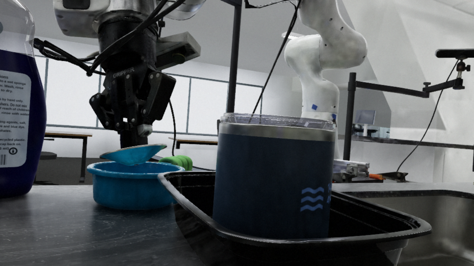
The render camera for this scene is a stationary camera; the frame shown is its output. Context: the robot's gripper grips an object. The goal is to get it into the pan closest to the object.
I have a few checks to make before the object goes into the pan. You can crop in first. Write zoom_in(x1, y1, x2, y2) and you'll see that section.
zoom_in(40, 70, 210, 240)
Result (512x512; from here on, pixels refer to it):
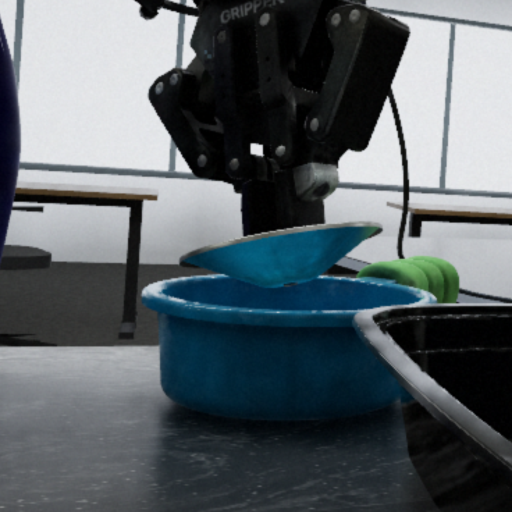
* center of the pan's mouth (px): (296, 290)
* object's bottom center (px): (291, 285)
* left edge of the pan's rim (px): (161, 286)
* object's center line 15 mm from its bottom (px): (285, 250)
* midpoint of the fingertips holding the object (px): (286, 261)
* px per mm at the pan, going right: 2.4
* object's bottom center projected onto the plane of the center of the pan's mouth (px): (290, 291)

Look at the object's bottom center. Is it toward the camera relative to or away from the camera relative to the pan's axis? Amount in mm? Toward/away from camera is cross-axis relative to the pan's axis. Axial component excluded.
Hard to tell from this view: probably between 8 mm toward and 10 mm away. A closer look or another angle would help.

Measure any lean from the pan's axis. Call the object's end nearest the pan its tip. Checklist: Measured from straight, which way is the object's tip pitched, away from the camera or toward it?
The tip is pitched 12.1° toward the camera.

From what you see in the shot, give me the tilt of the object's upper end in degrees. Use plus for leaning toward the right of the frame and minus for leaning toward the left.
-12.8°

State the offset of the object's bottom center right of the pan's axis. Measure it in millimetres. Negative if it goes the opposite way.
-2

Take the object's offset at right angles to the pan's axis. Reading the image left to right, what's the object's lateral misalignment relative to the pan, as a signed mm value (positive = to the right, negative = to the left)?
-2 mm
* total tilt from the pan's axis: 17.5°
